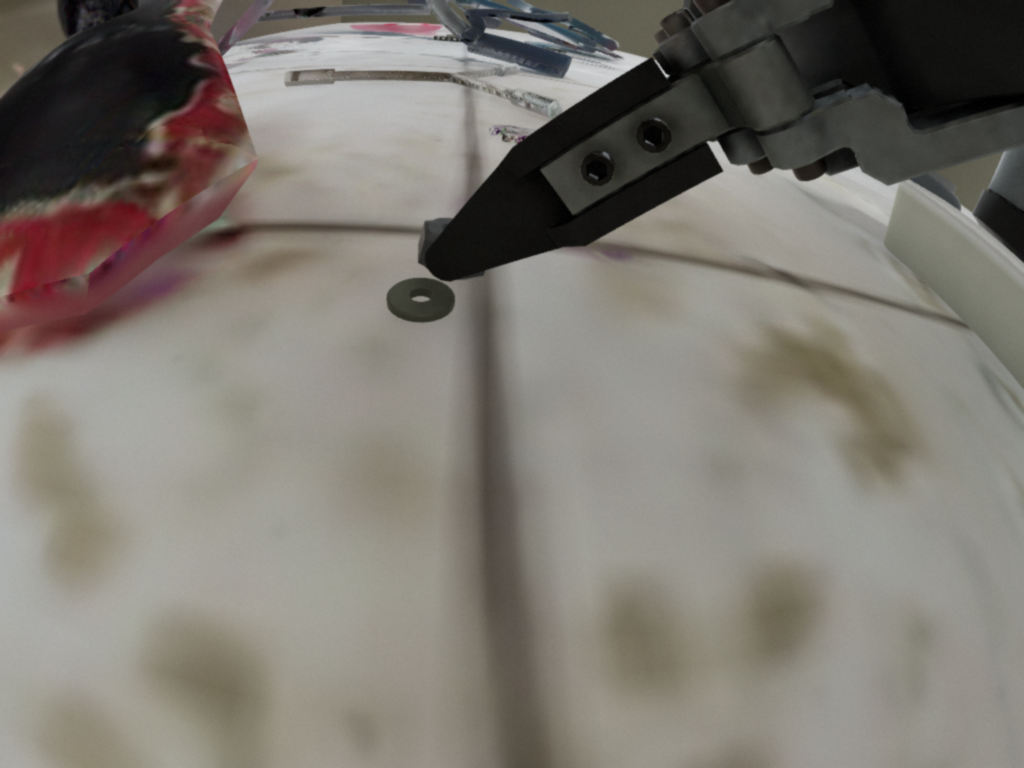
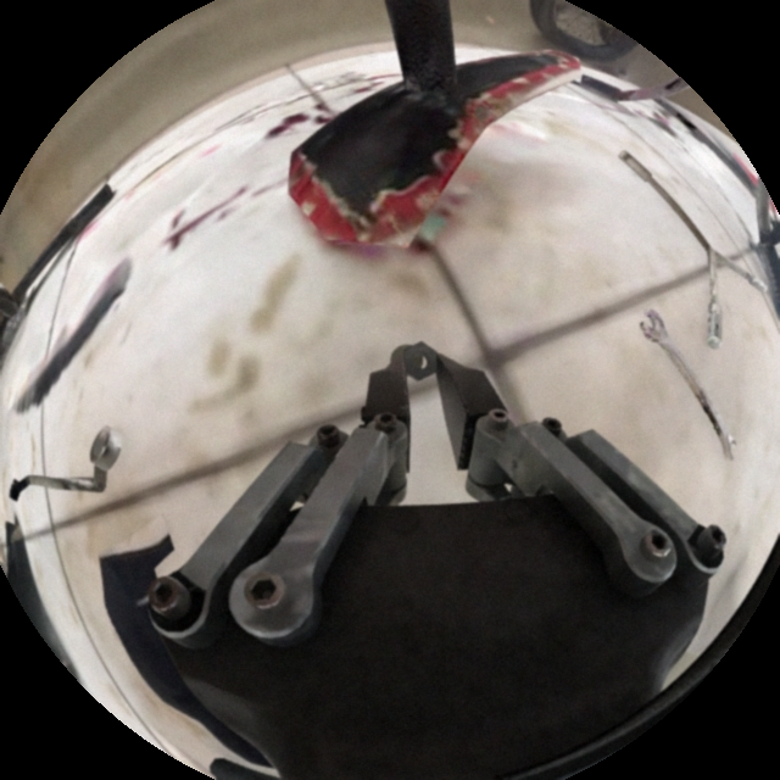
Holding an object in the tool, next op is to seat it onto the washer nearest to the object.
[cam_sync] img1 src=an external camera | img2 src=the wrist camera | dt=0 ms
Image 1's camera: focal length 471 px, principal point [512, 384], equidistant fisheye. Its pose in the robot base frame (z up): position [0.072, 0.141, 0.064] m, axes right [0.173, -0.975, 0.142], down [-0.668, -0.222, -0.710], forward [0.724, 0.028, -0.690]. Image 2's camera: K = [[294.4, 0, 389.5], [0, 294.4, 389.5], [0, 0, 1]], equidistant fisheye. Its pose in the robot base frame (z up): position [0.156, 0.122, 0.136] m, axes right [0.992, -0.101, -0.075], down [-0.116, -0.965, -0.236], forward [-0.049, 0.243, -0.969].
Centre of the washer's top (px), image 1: [420, 294]
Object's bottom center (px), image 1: [449, 262]
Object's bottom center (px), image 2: [418, 362]
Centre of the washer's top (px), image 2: [406, 359]
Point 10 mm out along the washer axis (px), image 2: [406, 351]
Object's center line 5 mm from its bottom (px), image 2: [419, 361]
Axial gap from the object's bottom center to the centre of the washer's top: 6.9 mm
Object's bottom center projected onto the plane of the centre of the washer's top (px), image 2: [418, 367]
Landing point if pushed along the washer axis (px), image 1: [447, 287]
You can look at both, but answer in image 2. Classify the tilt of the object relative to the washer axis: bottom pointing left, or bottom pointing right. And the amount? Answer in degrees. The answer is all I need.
Left, 4°
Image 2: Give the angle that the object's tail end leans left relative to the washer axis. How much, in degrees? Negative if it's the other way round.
-4
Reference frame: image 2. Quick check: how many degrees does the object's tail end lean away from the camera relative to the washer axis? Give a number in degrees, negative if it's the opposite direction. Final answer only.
-11
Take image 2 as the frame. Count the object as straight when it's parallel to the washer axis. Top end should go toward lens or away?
away
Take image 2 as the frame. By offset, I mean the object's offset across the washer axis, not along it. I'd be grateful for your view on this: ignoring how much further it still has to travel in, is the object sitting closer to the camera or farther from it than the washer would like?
closer
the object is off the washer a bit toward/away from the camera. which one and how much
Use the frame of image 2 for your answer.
toward, 4.2 mm
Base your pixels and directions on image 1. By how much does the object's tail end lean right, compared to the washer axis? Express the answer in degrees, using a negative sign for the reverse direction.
12
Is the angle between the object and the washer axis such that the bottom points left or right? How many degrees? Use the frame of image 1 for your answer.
Left, 12°
